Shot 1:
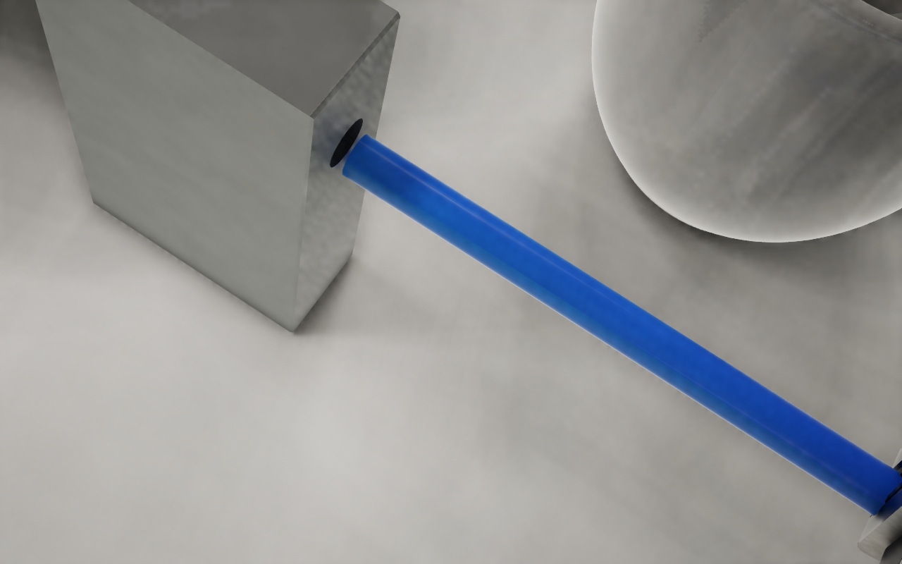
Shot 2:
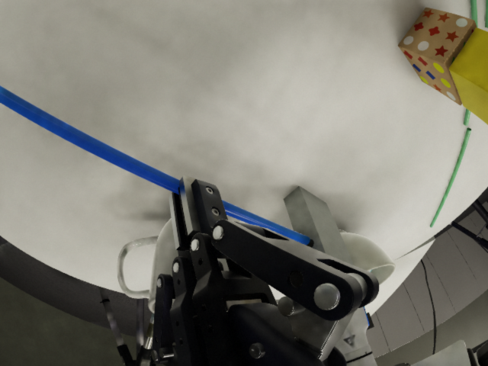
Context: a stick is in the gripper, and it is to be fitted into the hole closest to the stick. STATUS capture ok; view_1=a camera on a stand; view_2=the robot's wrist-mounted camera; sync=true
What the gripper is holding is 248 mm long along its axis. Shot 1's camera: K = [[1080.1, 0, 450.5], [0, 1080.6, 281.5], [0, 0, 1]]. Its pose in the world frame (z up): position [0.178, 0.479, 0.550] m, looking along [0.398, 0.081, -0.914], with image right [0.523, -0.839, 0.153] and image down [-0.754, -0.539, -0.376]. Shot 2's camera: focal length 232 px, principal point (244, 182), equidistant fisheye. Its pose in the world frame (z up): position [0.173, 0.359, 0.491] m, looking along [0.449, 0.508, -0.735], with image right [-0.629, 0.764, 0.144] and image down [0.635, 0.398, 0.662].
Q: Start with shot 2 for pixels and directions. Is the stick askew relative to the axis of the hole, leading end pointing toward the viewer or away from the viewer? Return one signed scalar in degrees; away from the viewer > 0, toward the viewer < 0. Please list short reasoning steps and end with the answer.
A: If it were straight, the stick would be seen about 39° from end-on
It's seen about 38° from end-on
Its rear end leans 39 - 38 = 1° toward the viewer, so its leading end points away from the viewer
Final answer: 1
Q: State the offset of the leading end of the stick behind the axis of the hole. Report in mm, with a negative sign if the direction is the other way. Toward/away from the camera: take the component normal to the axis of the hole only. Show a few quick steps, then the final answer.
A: Shot 2: leading end at (306, 240), hole at (309, 244)
Shot 1: leading end at (354, 154), hole at (346, 143)
Let g be the gap along the axis, d the offset away from shot 2's camera, and s the offset downward in shot 2
s ≈ -1.8 mm
In shot 2 it looks 3.5 mm out along the axis: 0.62 g + 0.78 d + 0.01 s = 3.5
In shot 1 it looks 2.1 mm out along the axis: 0.97 g + 0.22 d - 0.05 s = 2.1
Solving: g = 1.3 mm, d = 3.5 mm
Final answer: 3.5
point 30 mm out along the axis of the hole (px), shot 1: (499, 240)
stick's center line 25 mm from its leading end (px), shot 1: (478, 234)
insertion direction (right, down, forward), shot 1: [-0.84, -0.54, 0.08]
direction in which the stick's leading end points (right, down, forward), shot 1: [-0.83, -0.55, 0.10]
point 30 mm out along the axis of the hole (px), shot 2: (287, 235)
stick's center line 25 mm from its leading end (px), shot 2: (288, 233)
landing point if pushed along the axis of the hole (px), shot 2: (307, 241)
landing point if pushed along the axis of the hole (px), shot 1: (348, 150)
